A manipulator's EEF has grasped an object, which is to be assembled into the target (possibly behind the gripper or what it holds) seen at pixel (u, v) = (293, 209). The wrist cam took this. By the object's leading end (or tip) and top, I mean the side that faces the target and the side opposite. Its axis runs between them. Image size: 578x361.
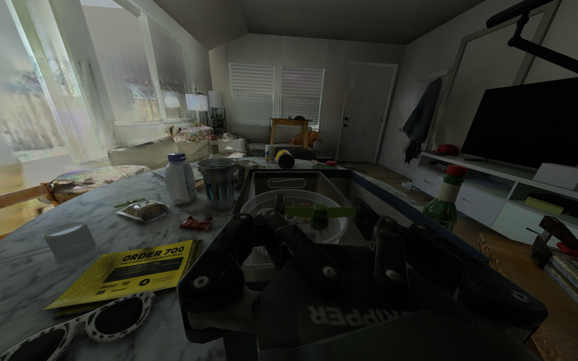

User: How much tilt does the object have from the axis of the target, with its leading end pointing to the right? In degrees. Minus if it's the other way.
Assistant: 1.4

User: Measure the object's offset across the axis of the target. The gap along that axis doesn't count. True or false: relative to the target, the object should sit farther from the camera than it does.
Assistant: True

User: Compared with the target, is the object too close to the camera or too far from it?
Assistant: Too close

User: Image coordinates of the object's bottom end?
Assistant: (318, 226)

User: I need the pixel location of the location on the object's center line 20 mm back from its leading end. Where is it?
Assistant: (320, 208)

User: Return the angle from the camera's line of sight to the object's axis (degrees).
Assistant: 53.9°

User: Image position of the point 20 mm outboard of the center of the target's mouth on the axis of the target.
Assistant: (294, 193)

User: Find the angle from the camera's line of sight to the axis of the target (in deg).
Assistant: 59.6°

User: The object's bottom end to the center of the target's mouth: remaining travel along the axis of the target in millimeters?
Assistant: 0.2 mm

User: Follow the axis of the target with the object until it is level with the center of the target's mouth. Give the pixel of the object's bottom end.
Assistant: (318, 226)
